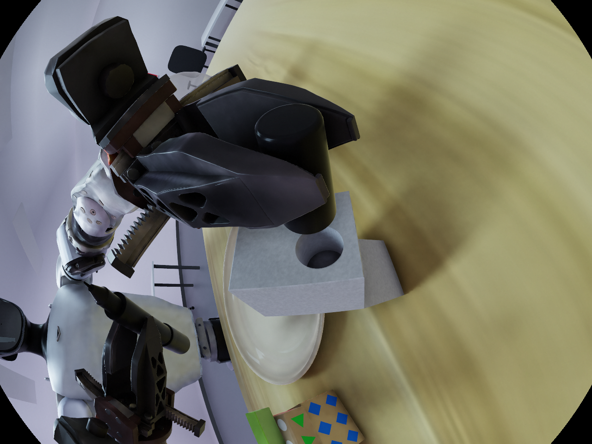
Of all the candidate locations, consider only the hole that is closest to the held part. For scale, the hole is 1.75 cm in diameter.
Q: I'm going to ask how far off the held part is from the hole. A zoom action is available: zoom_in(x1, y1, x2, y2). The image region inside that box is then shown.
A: zoom_in(170, 80, 390, 300)
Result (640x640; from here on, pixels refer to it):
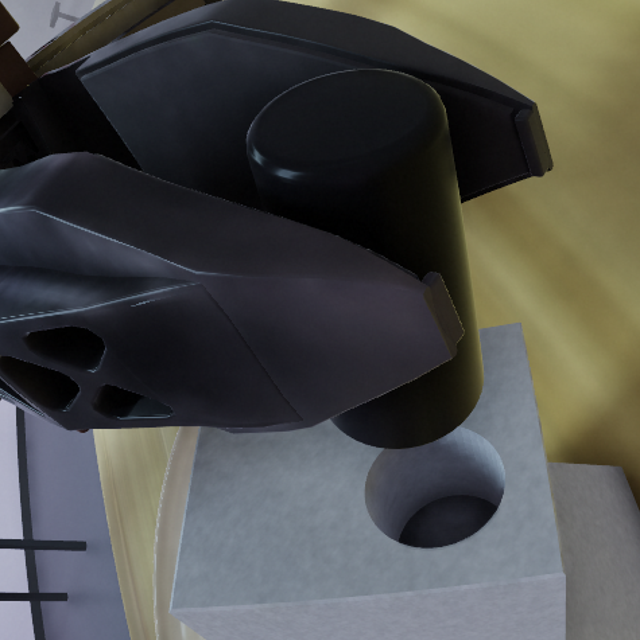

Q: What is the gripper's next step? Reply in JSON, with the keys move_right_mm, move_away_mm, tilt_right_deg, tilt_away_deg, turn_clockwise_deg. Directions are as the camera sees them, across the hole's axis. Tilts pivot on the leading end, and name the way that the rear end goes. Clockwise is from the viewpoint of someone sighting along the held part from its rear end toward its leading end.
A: {"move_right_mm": -0.4, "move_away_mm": -0.1, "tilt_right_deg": -4, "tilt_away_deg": 5, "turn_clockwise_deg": 0}
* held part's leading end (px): [401, 379]
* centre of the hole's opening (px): [433, 483]
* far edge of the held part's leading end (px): [381, 321]
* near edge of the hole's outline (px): [454, 543]
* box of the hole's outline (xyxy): [364, 424, 505, 548]
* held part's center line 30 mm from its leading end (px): [343, 118]
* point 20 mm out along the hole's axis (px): [397, 380]
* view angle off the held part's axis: 37 degrees
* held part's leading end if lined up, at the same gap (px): [398, 381]
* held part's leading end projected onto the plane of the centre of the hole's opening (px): [436, 481]
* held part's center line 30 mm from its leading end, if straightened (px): [306, 112]
